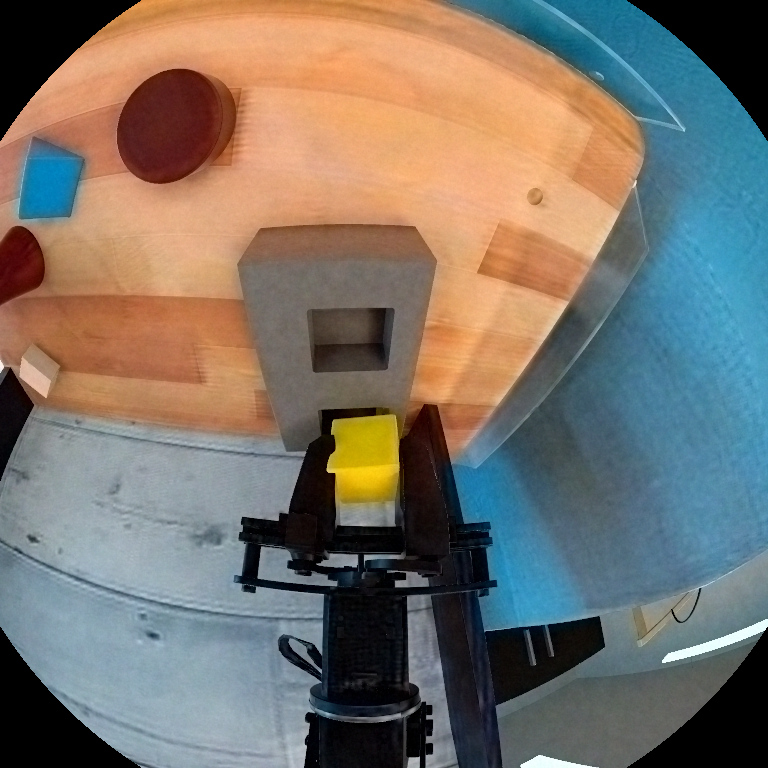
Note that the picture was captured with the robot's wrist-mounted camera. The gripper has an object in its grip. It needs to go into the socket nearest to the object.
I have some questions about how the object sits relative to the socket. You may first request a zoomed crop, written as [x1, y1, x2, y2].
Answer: [290, 360, 480, 550]
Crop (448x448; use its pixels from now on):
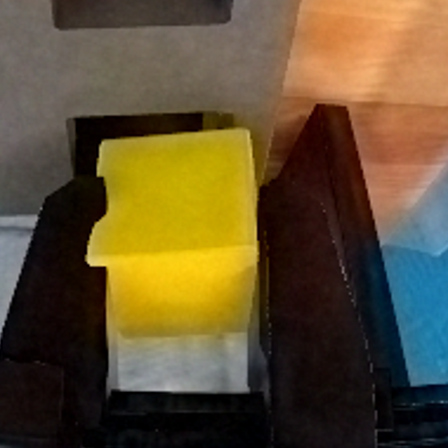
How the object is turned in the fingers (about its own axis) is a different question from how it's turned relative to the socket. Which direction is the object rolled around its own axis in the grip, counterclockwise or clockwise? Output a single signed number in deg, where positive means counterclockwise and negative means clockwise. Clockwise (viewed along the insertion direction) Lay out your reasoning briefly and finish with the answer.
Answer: Across its leading end, its midline runs from [115, 185] to [254, 174]
Square in the fingers, that would run from [113, 178] to [254, 181]
So it's rolled about 9° counterclockwise
=> 9
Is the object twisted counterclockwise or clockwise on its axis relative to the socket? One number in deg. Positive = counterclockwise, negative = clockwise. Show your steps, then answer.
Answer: Across its leading end, its midline runs from [115, 185] to [254, 174]
Matched to the socket, that would run from [113, 177] to [254, 182]
So it's rolled about 10° counterclockwise
=> 10
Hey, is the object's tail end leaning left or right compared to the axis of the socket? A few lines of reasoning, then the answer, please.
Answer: Leading end at [184, 180]
20 mm back along its center line: [182, 262]
If it were straight, that would be at [194, 269]
The difference has a component of 11.0 px left
At about 5.44 px/mm, that's 11.0 / 5.44 = 2.0 mm
Its tail end leans asin(2.0 / 20) = 6° that way, so its leading end points right
=> left
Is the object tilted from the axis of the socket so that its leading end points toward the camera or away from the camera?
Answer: away
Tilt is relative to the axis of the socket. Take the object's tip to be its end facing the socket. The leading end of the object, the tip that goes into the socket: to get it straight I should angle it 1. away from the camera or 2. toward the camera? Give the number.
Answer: 2
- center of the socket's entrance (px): [142, 159]
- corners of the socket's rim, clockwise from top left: [64, 117], [219, 110], [209, 193], [76, 200]
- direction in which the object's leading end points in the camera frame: [-0.02, -0.64, 0.77]
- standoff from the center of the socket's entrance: 5.5 mm
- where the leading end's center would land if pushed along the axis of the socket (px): [181, 157]
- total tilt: 9 degrees
